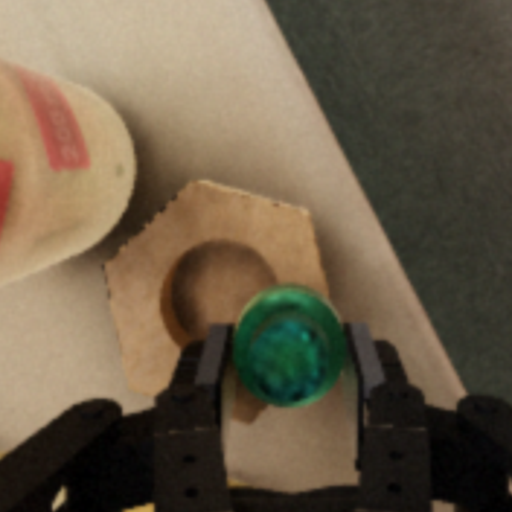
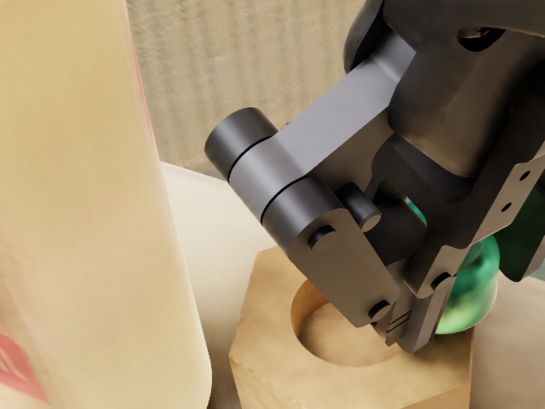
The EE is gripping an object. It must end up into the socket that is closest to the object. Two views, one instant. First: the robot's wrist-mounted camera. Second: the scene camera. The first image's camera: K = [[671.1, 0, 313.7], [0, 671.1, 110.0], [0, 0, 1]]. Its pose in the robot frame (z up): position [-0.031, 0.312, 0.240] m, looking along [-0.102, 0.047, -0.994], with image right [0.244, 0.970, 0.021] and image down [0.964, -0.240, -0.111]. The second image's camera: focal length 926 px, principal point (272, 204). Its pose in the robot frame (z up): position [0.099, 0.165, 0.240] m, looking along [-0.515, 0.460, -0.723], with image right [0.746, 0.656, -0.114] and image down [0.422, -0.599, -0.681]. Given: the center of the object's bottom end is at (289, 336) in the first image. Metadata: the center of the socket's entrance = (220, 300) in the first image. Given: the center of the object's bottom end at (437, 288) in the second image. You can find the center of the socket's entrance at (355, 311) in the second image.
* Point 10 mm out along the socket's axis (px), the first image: (216, 306)
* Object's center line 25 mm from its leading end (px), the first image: (289, 358)
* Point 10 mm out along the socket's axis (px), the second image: (353, 288)
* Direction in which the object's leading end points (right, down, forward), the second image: [0.10, 0.68, 0.72]
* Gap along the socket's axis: 3 mm
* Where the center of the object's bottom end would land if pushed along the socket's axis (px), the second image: (437, 294)
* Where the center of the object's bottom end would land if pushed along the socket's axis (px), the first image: (289, 334)
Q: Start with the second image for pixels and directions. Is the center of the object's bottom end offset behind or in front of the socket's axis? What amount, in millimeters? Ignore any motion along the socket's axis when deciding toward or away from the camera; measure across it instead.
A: Behind, 5 mm
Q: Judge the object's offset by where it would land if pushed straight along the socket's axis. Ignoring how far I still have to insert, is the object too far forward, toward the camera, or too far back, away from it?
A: It's too far back.
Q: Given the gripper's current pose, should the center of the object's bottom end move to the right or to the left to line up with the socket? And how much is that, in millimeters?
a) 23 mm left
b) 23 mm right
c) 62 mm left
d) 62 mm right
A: a
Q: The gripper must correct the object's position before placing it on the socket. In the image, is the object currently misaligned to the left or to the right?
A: To the right
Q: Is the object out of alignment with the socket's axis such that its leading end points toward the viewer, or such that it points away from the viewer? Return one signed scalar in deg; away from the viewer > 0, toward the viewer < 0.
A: 0
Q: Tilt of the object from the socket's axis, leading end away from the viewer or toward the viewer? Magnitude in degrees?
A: 0°
